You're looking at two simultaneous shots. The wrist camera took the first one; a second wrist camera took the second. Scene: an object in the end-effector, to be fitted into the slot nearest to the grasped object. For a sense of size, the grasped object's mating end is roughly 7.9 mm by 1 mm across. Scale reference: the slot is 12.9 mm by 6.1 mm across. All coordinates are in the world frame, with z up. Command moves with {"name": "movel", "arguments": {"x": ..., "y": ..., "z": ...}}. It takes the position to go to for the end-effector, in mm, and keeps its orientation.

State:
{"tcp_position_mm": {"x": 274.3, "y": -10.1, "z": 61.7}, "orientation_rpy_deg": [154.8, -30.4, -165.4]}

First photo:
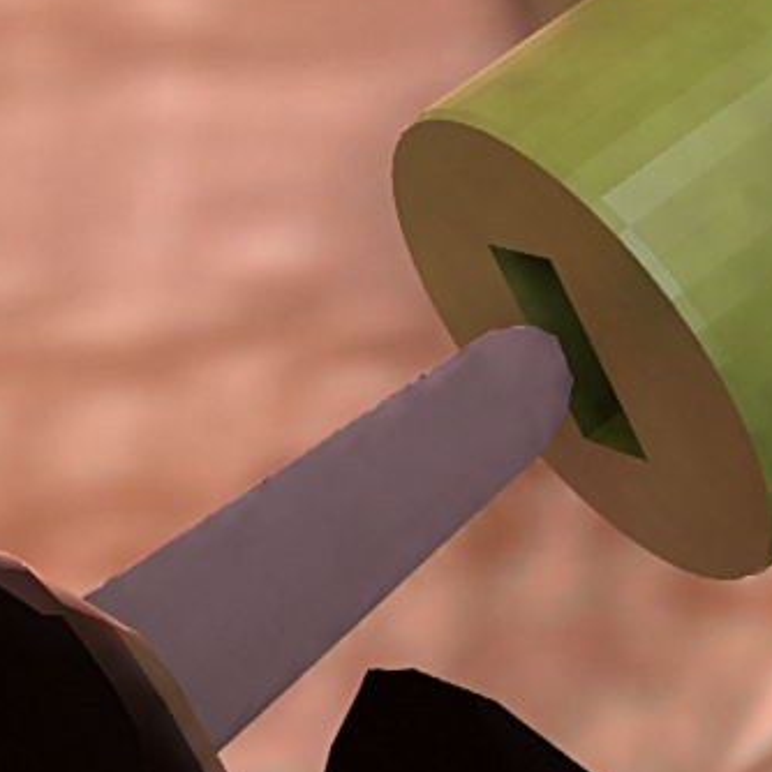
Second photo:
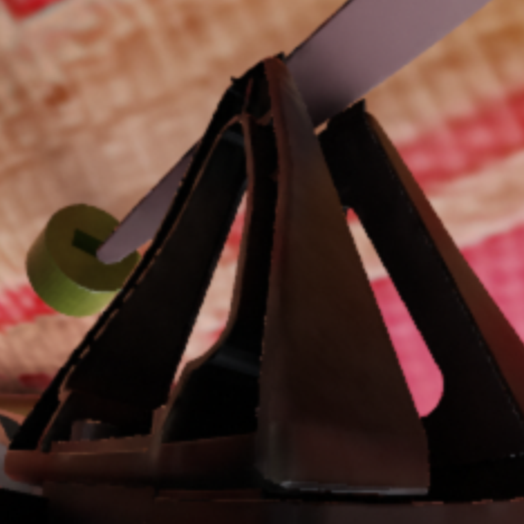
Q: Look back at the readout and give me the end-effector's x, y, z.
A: {"x": 274.3, "y": -10.1, "z": 61.7}
